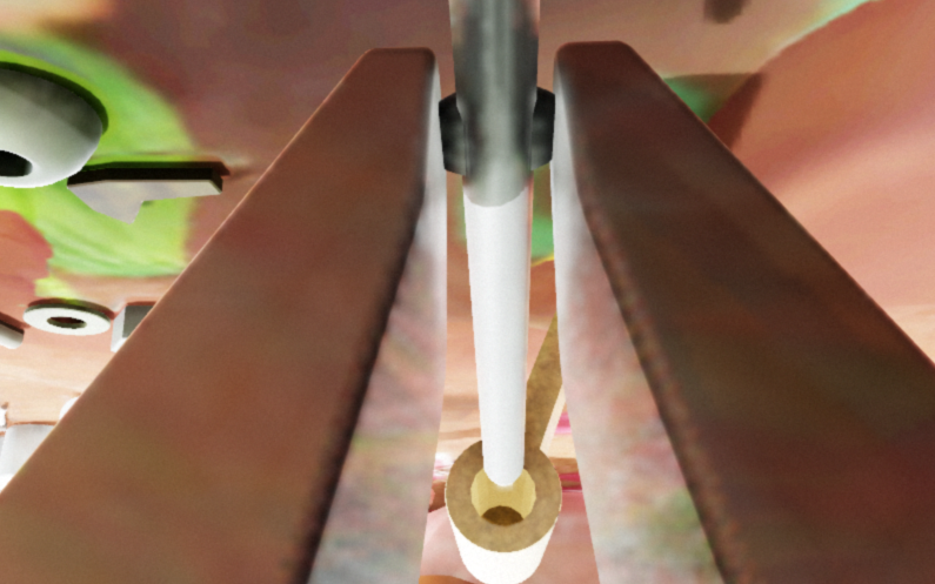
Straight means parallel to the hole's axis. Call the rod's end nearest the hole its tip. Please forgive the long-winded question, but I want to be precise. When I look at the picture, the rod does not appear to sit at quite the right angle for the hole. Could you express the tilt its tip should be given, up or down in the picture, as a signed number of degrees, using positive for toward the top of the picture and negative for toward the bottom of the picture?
+7°

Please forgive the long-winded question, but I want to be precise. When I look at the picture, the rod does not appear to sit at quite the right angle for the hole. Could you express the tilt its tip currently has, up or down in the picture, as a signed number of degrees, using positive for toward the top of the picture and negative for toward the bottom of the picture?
-7°

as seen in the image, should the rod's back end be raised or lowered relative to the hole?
it should be lowered.
